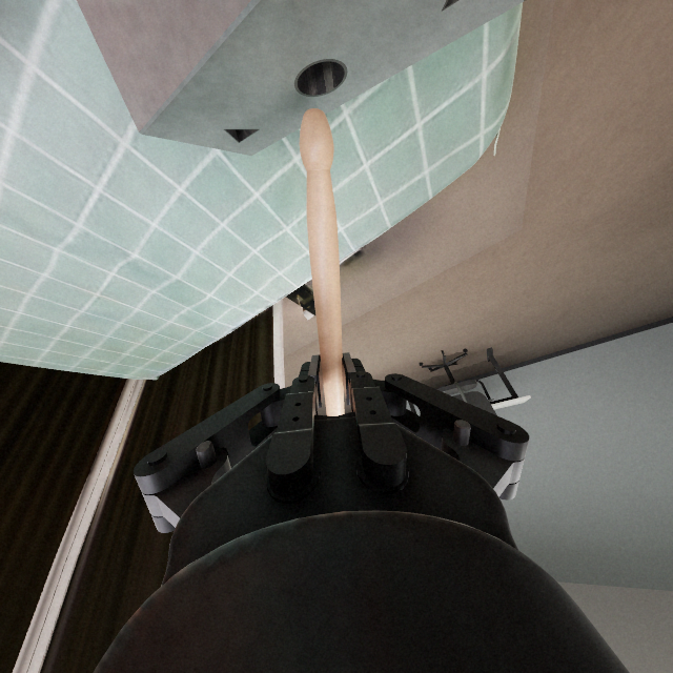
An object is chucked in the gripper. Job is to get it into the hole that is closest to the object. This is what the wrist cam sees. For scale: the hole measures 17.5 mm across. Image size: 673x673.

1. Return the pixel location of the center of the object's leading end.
(314, 110)
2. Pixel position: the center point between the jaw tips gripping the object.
(331, 369)
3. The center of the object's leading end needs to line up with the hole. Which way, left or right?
Right
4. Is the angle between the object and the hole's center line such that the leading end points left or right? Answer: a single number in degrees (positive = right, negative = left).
8
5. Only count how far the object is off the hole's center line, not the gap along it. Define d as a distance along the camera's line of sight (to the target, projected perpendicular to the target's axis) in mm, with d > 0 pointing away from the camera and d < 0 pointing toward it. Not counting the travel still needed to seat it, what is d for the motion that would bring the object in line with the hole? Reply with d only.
-2.2
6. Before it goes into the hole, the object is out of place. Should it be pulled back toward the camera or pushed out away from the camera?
Pulled back
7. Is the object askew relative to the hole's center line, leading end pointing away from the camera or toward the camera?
Toward
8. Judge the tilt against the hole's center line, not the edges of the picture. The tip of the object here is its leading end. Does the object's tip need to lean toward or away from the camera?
It needs to lean away from the camera.
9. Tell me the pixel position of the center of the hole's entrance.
(320, 80)
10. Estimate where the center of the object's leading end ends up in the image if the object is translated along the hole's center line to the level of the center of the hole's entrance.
(310, 87)
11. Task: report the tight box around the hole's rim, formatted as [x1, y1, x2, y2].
[297, 61, 344, 95]
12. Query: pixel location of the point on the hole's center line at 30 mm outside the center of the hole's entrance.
(336, 180)
